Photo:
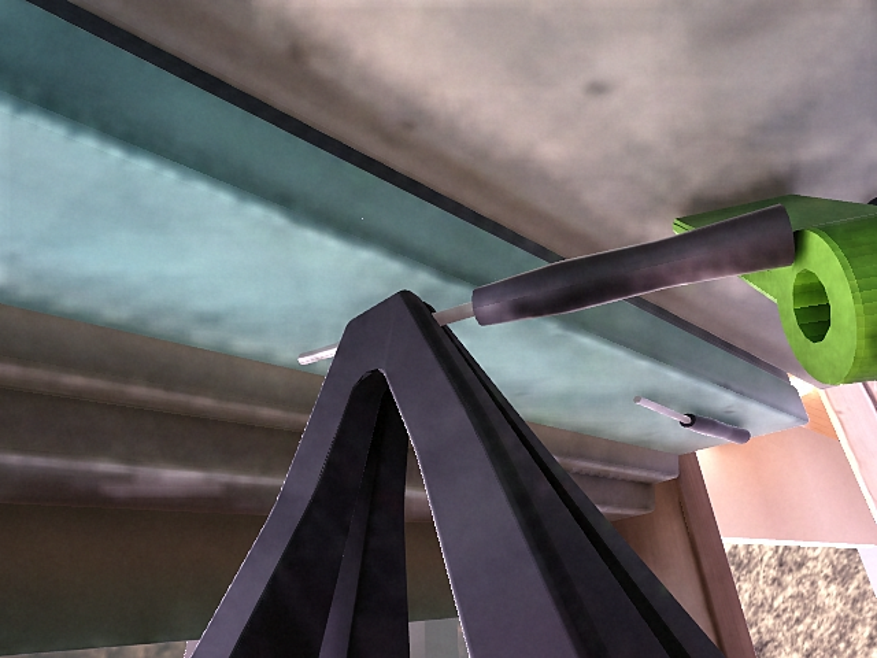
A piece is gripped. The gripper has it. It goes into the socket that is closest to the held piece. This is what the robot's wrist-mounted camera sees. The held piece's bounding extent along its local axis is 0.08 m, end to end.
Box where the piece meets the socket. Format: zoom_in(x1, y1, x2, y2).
zoom_in(437, 10, 877, 450)
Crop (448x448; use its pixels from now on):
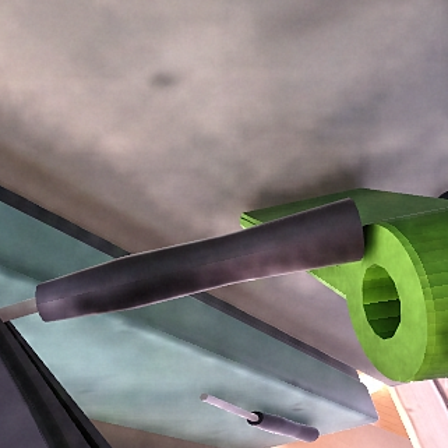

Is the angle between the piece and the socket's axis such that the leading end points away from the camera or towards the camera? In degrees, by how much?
towards, 10°

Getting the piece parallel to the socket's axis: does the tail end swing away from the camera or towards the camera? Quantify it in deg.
towards, 10°

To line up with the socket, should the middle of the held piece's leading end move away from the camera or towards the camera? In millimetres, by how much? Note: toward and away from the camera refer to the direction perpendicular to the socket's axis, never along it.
towards, 1.1 mm

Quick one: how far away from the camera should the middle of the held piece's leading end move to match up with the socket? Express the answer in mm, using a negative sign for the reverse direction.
-1.1

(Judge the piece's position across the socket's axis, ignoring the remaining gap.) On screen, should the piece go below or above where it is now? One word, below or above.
below
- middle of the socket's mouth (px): (379, 302)
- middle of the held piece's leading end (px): (354, 229)
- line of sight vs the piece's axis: 79°
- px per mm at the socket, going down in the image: 8.8

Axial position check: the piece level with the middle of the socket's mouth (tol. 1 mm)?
yes
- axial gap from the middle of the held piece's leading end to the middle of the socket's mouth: 0.7 mm
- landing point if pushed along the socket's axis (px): (361, 228)
